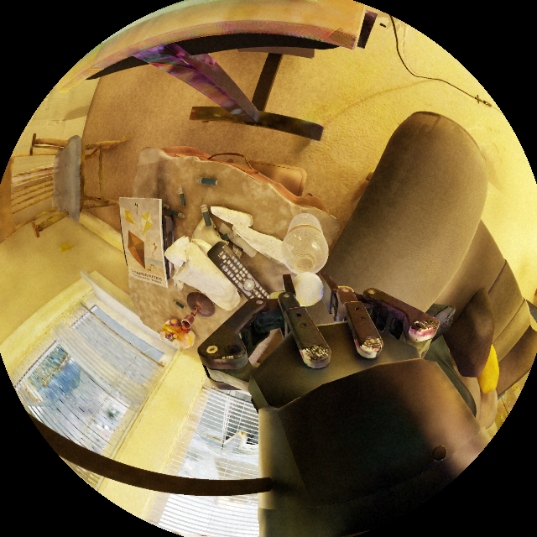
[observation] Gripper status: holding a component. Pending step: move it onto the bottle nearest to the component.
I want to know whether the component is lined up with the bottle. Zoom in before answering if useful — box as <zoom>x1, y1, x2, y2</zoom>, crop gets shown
<zoom>260, 230, 360, 330</zoom>
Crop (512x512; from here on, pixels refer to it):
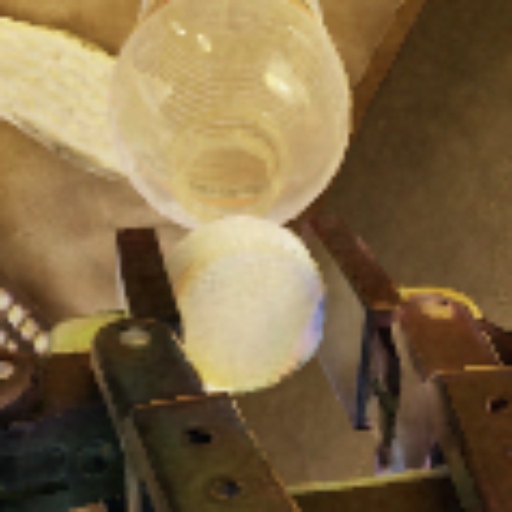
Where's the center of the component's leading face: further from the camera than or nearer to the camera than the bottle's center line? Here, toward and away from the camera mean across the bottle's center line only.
Nearer
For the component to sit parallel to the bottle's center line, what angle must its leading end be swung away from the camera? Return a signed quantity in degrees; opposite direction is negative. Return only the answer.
-5
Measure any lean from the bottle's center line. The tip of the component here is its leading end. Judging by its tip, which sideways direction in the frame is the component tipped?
Left
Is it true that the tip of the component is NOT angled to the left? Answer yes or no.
no
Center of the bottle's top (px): x=227, y=186
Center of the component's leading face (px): x=235, y=293
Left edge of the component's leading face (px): x=151, y=298
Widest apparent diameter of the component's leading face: 167 px
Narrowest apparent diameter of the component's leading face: 146 px
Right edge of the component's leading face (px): x=315, y=288
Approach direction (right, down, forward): [0.18, -0.44, 0.88]
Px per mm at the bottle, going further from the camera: 4.0
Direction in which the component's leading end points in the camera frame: [-0.01, -0.35, 0.94]
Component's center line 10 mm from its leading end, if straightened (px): x=234, y=325
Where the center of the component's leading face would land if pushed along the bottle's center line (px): x=236, y=166
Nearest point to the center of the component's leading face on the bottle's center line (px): x=222, y=317
